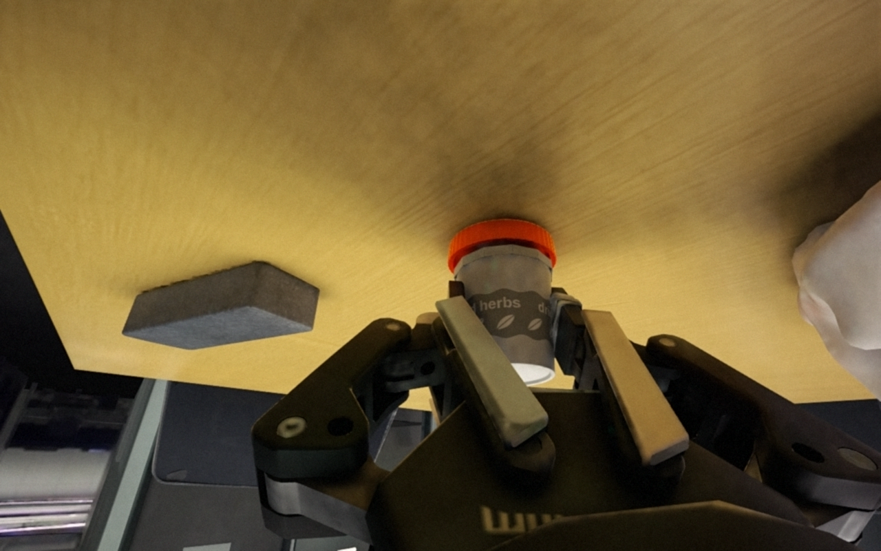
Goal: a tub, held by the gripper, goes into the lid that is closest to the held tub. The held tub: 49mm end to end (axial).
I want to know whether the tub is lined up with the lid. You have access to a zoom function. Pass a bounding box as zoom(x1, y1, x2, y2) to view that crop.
zoom(390, 170, 590, 370)
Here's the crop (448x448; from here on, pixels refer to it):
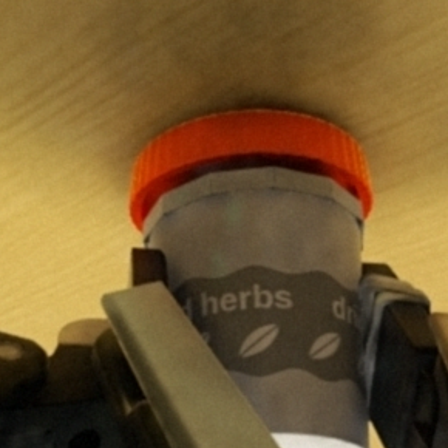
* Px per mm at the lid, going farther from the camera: 2.1
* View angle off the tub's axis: 60 degrees

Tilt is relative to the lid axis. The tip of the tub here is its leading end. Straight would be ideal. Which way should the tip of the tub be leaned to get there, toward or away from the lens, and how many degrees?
Toward the lens, 4°

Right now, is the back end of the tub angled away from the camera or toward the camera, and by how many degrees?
Toward the camera, 4 degrees
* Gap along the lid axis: 4.9 mm
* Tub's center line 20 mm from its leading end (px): (257, 314)
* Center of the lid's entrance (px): (248, 213)
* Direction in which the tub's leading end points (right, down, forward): [0.02, -0.87, 0.49]
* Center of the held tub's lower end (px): (251, 227)
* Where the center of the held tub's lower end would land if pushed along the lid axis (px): (250, 206)

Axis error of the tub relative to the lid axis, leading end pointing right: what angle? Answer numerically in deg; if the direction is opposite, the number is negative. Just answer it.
-1
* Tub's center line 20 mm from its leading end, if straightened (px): (255, 317)

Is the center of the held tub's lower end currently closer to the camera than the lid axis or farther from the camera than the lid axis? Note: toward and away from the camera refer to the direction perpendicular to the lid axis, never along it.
Closer
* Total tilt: 4 degrees
